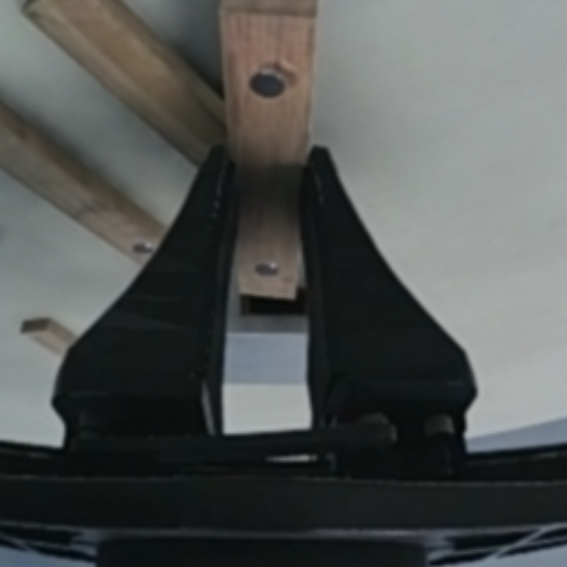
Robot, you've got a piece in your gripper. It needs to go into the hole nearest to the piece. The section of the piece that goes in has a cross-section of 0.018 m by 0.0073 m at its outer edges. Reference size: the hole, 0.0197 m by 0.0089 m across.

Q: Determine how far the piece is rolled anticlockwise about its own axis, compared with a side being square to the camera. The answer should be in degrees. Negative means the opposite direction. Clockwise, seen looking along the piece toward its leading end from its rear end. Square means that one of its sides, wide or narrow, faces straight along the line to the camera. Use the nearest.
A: -7
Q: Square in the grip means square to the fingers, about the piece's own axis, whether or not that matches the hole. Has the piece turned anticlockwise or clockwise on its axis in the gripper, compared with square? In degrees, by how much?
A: clockwise, 7°
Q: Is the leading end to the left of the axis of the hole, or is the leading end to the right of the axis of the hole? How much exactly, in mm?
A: left, 3.3 mm
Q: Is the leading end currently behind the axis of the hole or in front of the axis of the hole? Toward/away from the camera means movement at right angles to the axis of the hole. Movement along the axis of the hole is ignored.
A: behind
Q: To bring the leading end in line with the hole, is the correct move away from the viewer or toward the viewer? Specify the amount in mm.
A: toward, 1.9 mm
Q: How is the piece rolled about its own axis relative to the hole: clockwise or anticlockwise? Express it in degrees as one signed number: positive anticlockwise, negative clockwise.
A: -7
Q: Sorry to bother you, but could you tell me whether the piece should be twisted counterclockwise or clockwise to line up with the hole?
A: Counterclockwise
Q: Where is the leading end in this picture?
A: [268, 286]
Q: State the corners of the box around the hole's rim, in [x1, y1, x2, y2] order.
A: [247, 289, 308, 314]
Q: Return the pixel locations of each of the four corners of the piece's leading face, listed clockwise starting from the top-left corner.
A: [241, 273], [297, 279], [294, 299], [238, 293]
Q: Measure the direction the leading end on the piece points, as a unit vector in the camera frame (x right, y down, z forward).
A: [0.05, 0.61, 0.79]
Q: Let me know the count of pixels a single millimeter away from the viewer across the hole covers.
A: 2.8
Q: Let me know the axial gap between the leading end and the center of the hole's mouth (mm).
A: 6.7 mm
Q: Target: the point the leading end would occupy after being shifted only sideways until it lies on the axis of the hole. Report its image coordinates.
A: [278, 292]
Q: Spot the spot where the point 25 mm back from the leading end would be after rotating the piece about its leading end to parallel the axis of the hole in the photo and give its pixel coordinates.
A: [268, 245]
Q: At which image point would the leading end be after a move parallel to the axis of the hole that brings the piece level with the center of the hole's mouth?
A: [267, 295]
